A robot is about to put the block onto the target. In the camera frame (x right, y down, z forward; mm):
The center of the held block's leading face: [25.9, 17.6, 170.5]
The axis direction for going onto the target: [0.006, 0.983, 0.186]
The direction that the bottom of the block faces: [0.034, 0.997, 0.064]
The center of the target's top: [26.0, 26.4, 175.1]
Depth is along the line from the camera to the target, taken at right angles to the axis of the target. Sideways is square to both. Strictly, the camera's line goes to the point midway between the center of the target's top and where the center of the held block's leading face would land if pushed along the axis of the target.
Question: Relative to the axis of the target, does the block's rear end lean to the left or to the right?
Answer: Left
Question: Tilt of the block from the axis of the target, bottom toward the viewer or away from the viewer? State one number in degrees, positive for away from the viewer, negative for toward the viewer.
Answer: -7
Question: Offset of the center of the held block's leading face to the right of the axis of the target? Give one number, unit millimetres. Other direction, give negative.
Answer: 0.4
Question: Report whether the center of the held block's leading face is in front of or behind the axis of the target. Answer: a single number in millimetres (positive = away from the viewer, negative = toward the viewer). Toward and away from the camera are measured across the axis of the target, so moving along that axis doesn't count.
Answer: -2.8
